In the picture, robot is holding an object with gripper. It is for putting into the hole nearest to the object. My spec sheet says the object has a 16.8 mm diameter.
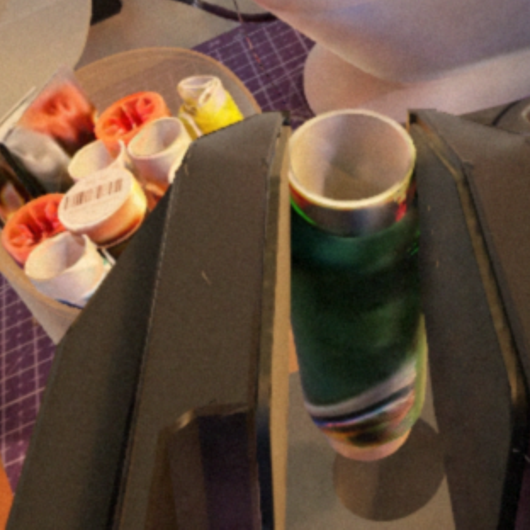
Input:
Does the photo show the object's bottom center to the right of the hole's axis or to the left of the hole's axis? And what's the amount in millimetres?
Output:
0.3 mm right
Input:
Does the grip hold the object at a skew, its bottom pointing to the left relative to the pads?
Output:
no
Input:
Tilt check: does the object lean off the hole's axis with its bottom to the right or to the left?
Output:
left
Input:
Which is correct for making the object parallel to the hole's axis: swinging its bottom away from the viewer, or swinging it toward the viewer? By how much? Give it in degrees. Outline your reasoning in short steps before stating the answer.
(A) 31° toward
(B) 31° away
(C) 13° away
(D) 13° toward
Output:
Bottom at [365, 416]
50 mm back along its center line: [351, 193]
If it were straight, that would be at [234, 162]
The difference has a component of 65.4 px toward the viewer
At about 5.67 px/mm, that's 65.4 / 5.67 = 11.5 mm
Its top leans asin(11.5 / 50) = 13° that way, so its bottom points away from the viewer
Final answer: D
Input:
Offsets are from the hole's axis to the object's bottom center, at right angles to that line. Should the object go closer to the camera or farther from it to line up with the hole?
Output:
Farther
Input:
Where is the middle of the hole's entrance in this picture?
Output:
[388, 465]
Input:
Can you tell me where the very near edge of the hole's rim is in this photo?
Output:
[413, 513]
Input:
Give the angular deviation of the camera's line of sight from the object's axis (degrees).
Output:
27
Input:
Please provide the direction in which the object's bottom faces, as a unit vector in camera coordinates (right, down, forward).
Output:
[0.09, 0.69, 0.72]
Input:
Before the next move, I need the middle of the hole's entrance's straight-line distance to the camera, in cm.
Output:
15.7 cm
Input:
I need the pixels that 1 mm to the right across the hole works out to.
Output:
6.5
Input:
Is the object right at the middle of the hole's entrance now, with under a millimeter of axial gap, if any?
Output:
no
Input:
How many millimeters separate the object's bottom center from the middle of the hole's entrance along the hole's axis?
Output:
15.9 mm
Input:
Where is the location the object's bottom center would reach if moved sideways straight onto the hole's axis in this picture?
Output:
[357, 405]
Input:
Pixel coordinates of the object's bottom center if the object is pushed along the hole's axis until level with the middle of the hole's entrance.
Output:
[396, 476]
